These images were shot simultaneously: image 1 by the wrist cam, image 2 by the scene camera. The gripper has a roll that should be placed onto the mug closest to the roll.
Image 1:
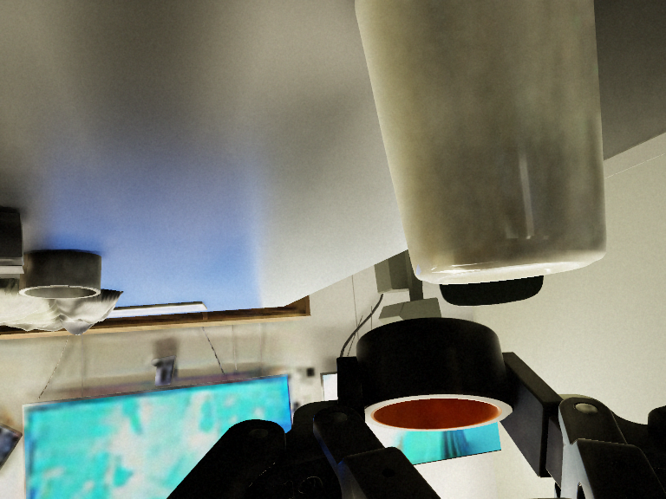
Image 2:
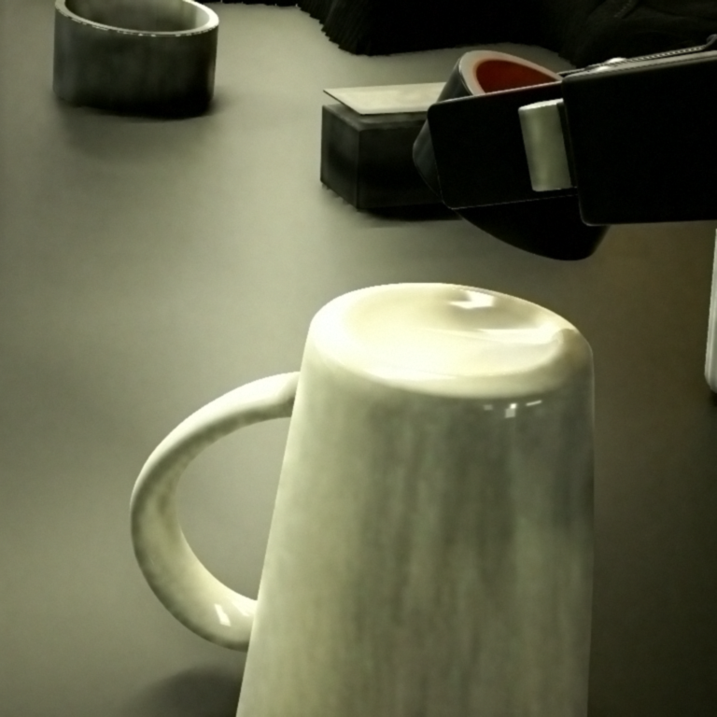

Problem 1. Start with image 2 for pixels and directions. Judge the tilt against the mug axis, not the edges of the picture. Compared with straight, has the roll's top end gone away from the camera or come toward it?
Toward

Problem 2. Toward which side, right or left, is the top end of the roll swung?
right

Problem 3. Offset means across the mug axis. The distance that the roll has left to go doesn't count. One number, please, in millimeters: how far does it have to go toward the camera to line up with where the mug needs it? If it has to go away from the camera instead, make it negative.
+27.5 mm

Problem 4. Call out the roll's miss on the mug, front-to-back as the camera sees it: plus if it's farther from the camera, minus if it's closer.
+27.5 mm

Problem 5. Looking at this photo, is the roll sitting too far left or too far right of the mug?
It's sitting too far right.
